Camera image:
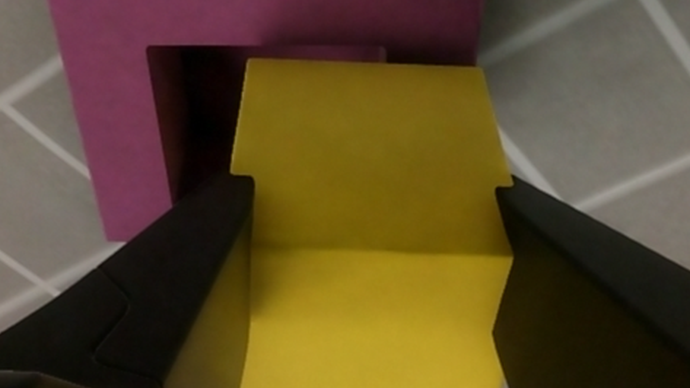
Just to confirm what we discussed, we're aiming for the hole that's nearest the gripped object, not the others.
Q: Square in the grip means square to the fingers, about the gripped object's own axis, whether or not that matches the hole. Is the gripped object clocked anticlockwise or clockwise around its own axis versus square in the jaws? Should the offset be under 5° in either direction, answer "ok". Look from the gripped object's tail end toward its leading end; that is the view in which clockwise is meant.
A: ok

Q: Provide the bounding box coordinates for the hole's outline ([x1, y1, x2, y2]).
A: [144, 45, 389, 215]

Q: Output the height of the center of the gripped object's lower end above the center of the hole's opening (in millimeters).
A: 3.9

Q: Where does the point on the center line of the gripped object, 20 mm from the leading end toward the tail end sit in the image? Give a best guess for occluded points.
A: (363, 252)

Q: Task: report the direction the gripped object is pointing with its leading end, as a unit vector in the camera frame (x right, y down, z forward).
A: [0.04, -0.51, 0.86]

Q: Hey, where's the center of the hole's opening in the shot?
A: (272, 136)

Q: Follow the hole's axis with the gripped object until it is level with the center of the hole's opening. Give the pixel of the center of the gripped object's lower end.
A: (358, 134)

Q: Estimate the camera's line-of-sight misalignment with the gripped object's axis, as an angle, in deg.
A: 41.5

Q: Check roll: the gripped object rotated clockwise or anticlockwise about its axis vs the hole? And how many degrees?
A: 2.9° clockwise

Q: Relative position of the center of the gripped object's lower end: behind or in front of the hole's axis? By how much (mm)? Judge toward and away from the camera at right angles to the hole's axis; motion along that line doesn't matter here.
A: 1.2 mm in front

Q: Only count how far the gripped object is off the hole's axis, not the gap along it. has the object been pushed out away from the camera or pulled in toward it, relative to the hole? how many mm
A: pulled in toward the camera, 1.2 mm

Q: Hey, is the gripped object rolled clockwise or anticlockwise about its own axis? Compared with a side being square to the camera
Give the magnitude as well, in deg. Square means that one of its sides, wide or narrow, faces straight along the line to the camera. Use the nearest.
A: 5.3° clockwise

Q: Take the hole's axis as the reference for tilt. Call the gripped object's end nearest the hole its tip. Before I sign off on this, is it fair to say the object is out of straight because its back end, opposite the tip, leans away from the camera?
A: No

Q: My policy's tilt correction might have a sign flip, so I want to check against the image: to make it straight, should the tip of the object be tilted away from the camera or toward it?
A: The tip should be tilted toward the camera.
